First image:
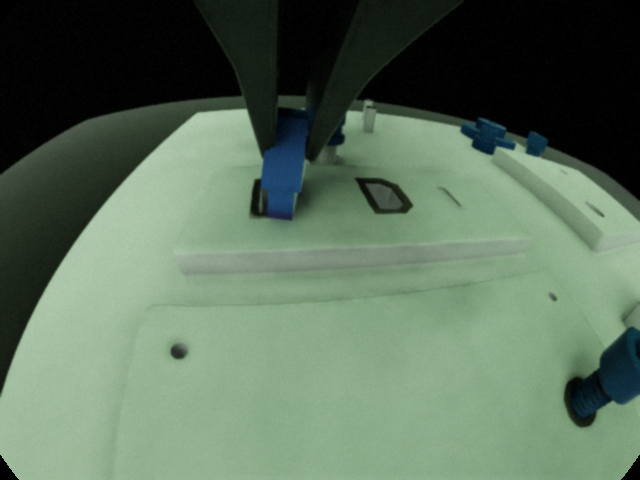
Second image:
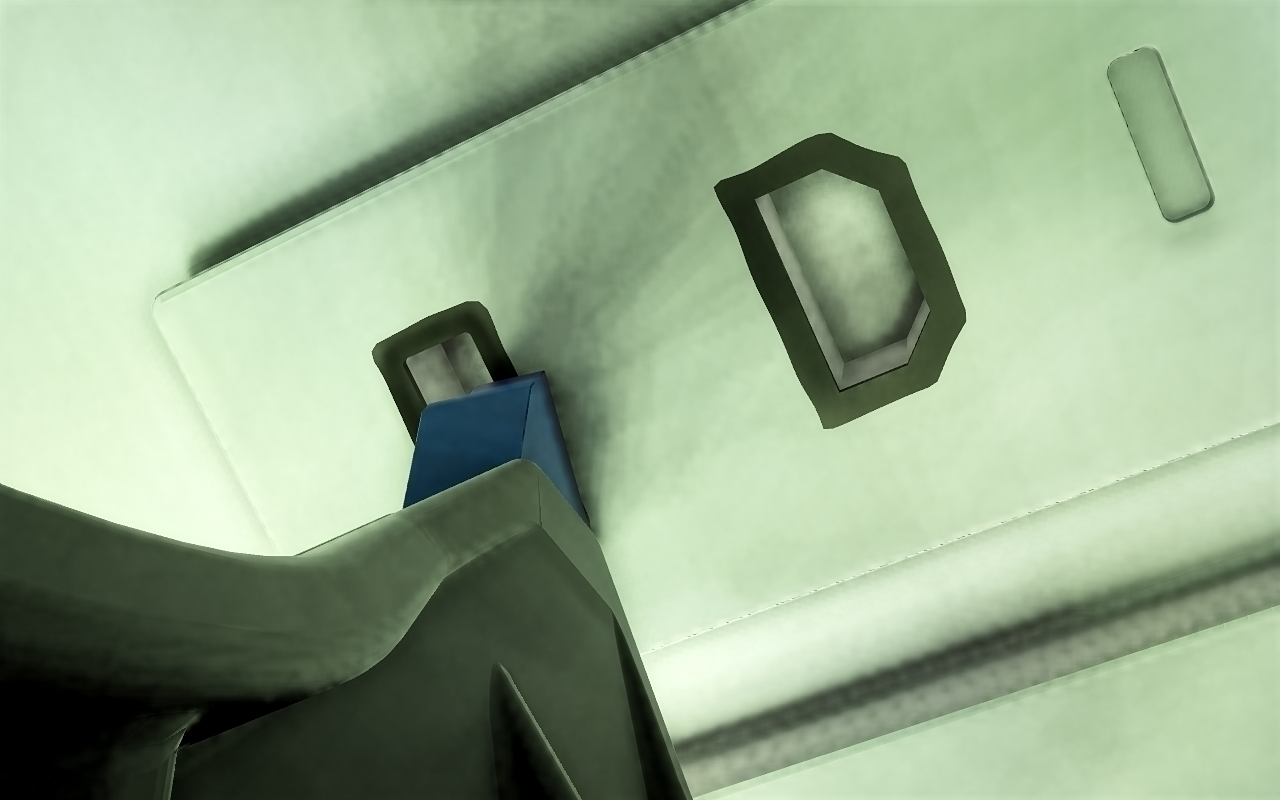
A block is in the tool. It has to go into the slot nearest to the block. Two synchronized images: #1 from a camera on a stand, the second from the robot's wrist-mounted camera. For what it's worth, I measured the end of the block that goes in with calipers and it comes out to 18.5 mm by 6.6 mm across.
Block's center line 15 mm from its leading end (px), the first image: [288, 152]
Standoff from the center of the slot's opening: 0.9 mm
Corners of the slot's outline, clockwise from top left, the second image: [400, 360], [469, 329], [560, 517], [491, 545]
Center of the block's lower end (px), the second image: [537, 472]
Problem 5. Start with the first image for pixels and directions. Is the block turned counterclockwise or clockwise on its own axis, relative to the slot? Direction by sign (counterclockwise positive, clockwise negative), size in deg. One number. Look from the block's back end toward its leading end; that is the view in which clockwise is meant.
-11
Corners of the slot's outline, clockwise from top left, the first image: [260, 181], [282, 180], [284, 212], [257, 213]
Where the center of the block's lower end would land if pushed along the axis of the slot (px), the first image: [284, 203]
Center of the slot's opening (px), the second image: [480, 439]
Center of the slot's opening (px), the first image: [271, 195]
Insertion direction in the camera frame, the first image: [-0.07, 0.77, 0.63]
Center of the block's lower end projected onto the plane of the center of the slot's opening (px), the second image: [540, 470]
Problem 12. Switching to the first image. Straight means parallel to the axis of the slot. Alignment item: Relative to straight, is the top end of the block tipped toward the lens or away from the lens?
The top end is tipped 3° toward the lens.
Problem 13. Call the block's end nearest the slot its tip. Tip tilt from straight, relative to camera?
3° away from the camera.
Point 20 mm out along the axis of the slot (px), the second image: [407, 509]
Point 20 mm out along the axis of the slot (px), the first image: [270, 132]
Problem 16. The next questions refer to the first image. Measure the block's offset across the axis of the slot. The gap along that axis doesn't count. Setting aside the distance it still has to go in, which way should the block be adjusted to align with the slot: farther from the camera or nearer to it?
Farther
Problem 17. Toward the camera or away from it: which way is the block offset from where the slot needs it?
Toward
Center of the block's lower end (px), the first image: [284, 200]
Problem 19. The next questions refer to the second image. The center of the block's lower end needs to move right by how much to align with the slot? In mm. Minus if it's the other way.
-5.6
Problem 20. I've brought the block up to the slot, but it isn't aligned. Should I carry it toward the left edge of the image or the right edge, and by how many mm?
The left edge, 5.6 mm
